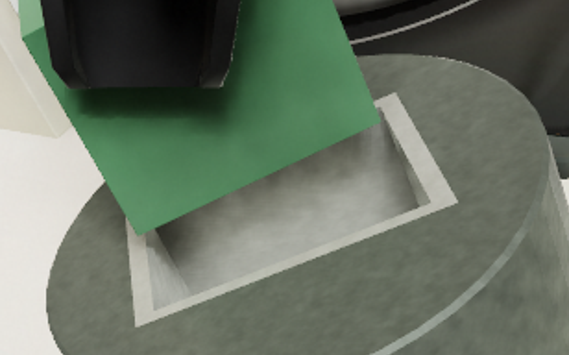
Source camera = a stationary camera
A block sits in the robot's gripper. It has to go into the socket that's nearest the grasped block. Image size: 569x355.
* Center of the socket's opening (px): [271, 204]
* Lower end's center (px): [237, 139]
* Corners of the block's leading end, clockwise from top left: [117, 154], [330, 50], [381, 122], [137, 236]
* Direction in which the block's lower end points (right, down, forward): [0.47, 0.74, 0.49]

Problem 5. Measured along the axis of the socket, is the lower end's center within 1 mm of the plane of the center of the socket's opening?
No
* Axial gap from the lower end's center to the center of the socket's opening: 4.3 mm
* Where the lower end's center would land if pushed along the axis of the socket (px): [248, 160]
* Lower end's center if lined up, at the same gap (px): [260, 182]
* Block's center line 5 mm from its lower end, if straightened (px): [225, 114]

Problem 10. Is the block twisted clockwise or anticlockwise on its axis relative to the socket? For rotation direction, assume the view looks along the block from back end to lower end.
Anticlockwise

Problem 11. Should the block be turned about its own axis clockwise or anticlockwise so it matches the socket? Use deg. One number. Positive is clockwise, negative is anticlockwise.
4

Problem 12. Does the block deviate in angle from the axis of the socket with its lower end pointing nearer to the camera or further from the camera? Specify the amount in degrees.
0°

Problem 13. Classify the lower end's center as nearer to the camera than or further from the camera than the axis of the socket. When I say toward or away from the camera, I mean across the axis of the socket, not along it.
Further

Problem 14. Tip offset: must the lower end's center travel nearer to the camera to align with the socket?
Yes
